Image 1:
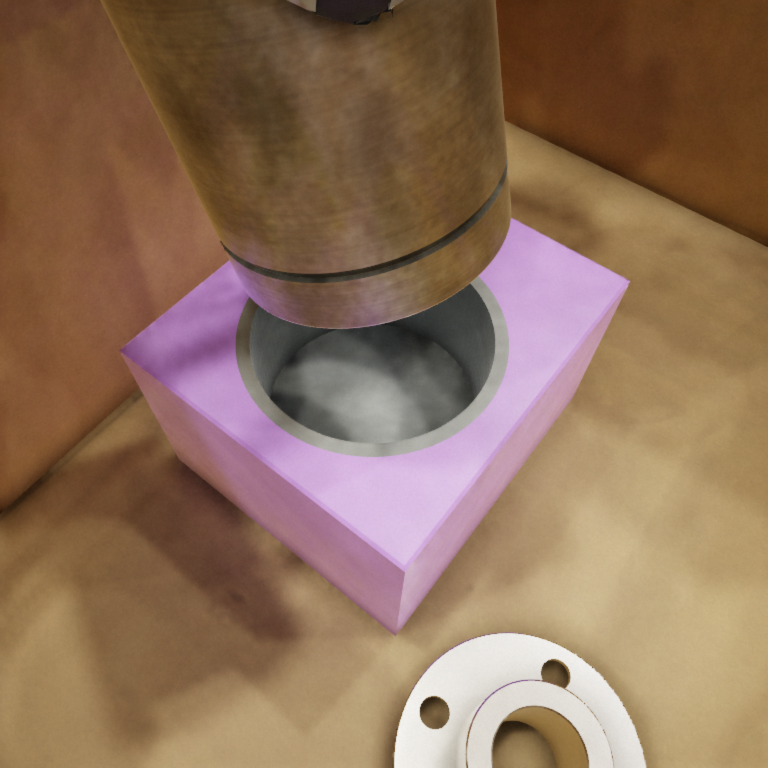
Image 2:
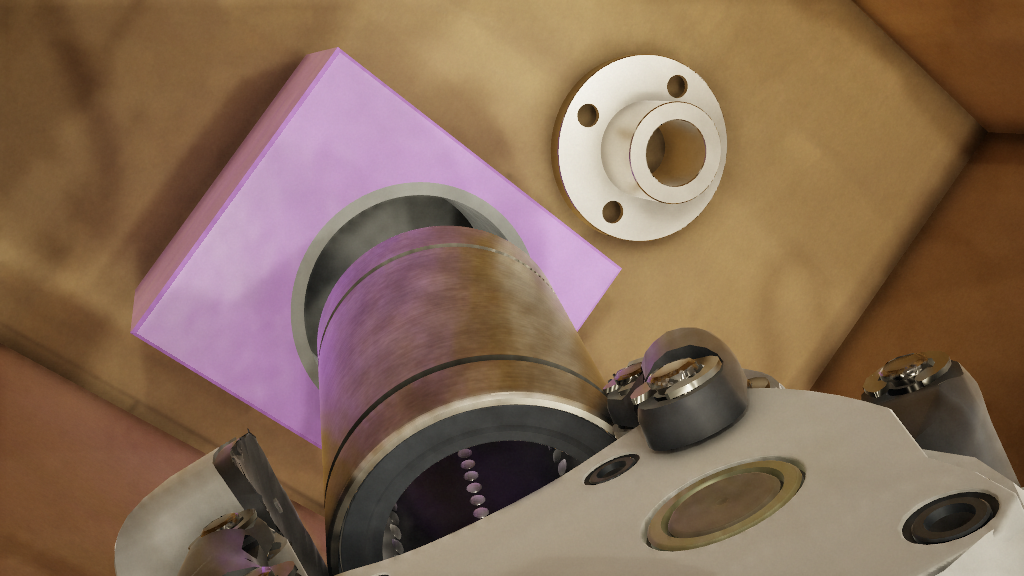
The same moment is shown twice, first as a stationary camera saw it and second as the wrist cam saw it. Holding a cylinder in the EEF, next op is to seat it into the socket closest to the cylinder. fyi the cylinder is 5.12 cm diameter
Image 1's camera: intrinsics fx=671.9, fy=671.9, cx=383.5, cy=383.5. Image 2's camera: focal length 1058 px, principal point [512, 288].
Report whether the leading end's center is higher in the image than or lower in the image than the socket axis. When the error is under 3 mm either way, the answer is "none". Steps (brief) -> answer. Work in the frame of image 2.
Leading end at [441, 339], socket at [419, 308]
Gap along the axis ≈ 29.5 mm
Pushed straight in, it lands at [410, 311]
Its miss has a component of 2.5 px down in the image
Scale that way ≈ 4.15 px/mm
Offset = 2.5 / 4.15 = 0.6 mm
Answer: none
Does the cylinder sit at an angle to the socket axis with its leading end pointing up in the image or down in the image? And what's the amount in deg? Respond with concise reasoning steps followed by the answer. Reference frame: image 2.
Leading end at [441, 339]
50 mm back along its center line: [478, 470]
If it were straight, that would be at [517, 405]
The difference has a component of 64.3 px down in the image
At about 5.76 px/mm, that's 64.3 / 5.76 = 11.2 mm
Its tail end leans asin(11.2 / 50) = 13° that way, so its leading end points up in the image
Answer: Up, 13°
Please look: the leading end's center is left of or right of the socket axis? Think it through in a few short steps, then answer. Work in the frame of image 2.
Leading end at [441, 339], socket at [419, 308]
Gap along the axis ≈ 29.5 mm
Pushed straight in, it lands at [410, 311]
Its miss has a component of 9.1 px left
Scale that way ≈ 4.16 px/mm
Offset = 9.1 / 4.16 = 2.2 mm
Answer: Left
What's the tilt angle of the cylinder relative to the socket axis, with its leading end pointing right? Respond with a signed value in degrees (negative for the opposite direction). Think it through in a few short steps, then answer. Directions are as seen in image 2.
Leading end at [441, 339]
50 mm back along its center line: [478, 470]
If it were straight, that would be at [517, 405]
The difference has a component of 35.4 px left
At about 5.77 px/mm, that's 35.4 / 5.77 = 6.1 mm
Its tail end leans asin(6.1 / 50) = 7° that way, so its leading end points right
Answer: 7
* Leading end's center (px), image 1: [370, 229]
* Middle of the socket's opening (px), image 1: [372, 333]
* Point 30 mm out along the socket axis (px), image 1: [373, 235]
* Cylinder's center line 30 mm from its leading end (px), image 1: [326, 70]
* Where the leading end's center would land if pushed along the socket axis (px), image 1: [370, 325]
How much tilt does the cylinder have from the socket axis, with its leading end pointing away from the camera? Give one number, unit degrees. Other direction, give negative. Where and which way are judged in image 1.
-7
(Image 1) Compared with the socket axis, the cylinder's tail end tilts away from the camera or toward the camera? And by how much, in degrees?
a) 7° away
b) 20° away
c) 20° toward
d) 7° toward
a
